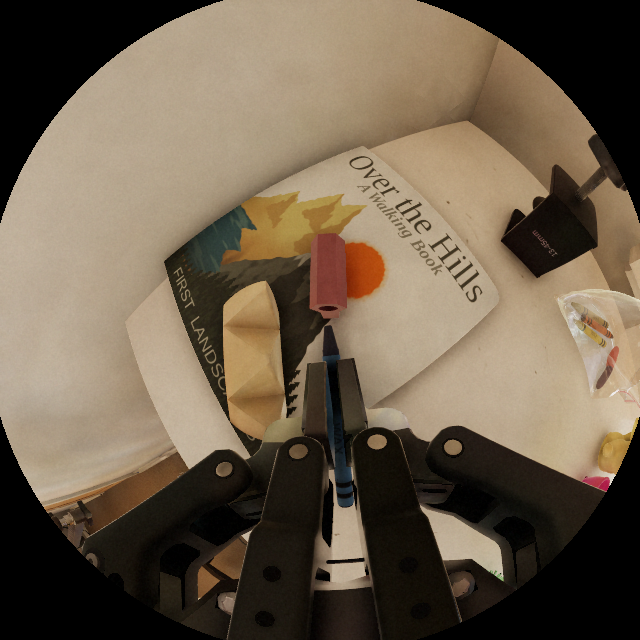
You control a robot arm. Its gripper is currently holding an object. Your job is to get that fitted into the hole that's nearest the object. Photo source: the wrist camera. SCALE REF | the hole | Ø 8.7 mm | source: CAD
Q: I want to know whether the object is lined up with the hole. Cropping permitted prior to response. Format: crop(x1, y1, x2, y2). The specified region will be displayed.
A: crop(280, 280, 380, 380)
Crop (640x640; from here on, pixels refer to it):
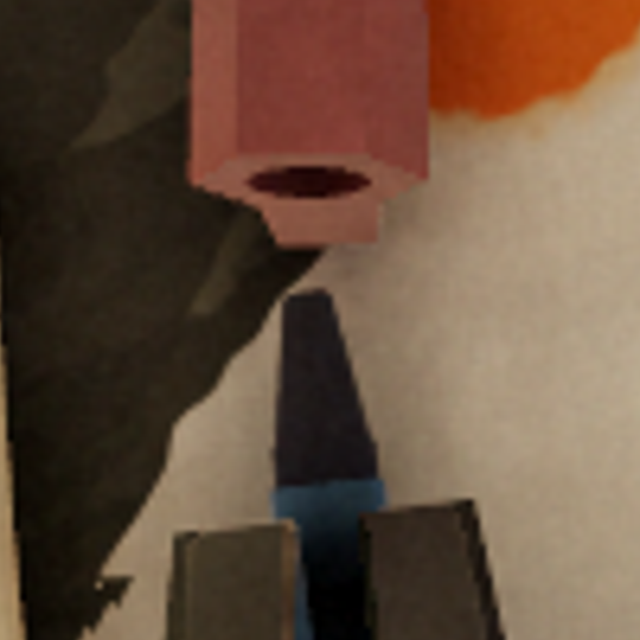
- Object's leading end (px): (306, 293)
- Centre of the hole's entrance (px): (308, 182)
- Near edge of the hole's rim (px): (308, 166)
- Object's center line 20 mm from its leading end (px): (338, 589)
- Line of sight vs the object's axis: 81°
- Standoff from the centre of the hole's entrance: 8 mm
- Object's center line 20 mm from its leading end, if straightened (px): (304, 590)
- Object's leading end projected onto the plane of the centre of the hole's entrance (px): (306, 176)
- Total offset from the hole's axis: 2 mm
